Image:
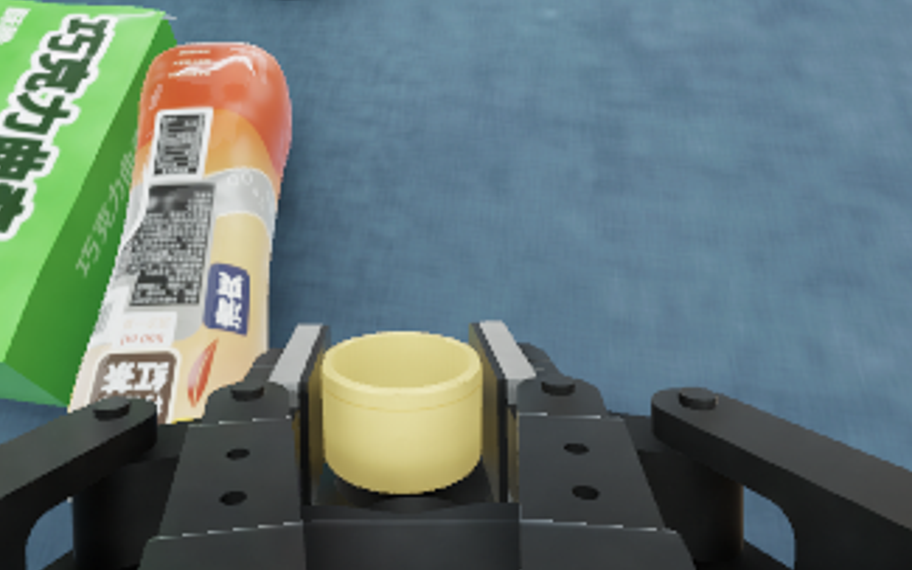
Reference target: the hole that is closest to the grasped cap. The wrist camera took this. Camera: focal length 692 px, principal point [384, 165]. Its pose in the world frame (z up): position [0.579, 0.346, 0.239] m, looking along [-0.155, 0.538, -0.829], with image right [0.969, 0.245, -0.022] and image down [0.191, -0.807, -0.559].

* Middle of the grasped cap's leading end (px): [402, 452]
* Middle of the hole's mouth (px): [415, 477]
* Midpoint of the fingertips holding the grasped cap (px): [400, 380]
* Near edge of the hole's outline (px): [416, 517]
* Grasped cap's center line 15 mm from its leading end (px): [401, 377]
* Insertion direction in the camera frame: [0.02, 1.00, -0.01]
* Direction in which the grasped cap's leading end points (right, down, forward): [0.02, 0.99, 0.10]
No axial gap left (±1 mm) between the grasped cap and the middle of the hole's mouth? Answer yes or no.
No
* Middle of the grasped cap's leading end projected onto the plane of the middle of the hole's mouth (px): [403, 481]
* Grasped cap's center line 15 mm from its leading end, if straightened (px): [400, 374]
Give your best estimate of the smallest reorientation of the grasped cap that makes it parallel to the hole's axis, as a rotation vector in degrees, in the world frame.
[-6, -2, 0]
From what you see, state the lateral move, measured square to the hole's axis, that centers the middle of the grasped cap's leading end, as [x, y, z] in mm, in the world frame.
[2.1, 1.5, -1.3]
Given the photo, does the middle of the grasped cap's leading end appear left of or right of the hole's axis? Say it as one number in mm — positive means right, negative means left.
-2.3
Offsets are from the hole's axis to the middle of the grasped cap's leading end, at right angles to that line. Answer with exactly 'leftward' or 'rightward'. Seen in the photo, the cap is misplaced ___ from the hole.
leftward
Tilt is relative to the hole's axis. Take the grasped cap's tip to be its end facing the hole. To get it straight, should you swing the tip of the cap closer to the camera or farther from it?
closer
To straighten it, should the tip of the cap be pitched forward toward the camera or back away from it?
The tip should be pitched forward toward the camera.
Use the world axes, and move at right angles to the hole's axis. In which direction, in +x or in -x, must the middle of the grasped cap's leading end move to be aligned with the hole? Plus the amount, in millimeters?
+x, 2.1 mm
